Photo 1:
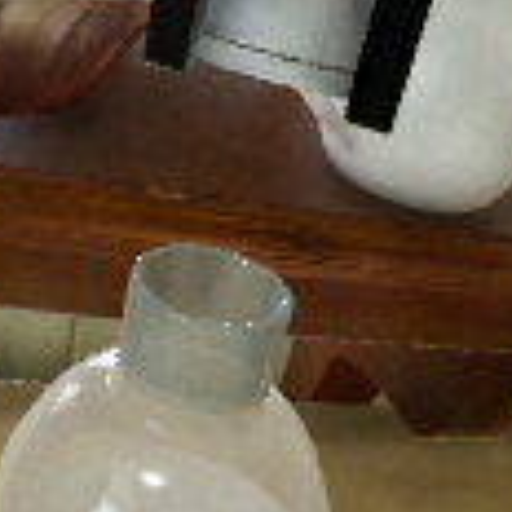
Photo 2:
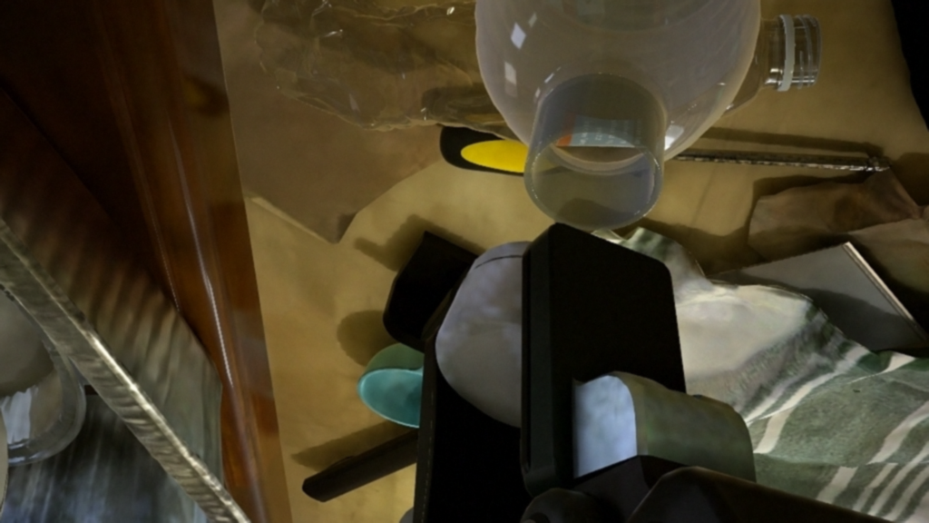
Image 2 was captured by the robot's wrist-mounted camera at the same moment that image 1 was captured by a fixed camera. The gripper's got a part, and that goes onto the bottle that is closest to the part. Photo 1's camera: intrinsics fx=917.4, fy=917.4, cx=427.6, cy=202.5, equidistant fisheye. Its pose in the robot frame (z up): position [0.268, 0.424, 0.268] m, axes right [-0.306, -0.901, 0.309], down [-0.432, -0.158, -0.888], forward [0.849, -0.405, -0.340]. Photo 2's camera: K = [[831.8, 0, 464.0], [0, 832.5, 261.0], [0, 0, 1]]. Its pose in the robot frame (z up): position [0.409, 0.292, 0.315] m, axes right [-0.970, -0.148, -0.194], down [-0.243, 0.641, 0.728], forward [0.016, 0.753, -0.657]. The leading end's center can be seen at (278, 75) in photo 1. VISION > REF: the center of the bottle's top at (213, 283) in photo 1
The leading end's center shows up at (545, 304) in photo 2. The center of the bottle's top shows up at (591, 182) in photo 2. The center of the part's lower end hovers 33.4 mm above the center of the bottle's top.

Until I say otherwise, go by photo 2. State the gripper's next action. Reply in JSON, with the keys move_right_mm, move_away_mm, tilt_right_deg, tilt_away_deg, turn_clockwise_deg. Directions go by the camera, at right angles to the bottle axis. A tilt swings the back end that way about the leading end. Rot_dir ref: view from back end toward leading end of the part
{"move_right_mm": 4.5, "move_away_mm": 3.3, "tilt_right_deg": 9, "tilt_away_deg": 3, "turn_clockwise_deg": 0}
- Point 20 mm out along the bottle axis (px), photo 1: (243, 167)
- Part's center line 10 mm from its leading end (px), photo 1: (296, 10)
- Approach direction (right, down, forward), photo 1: [-0.31, 0.89, 0.34]
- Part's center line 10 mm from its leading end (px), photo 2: (526, 351)
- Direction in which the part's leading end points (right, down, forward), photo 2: [0.35, -0.66, 0.67]
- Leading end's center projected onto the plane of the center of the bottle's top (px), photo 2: (568, 165)
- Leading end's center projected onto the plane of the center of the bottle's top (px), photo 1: (226, 269)
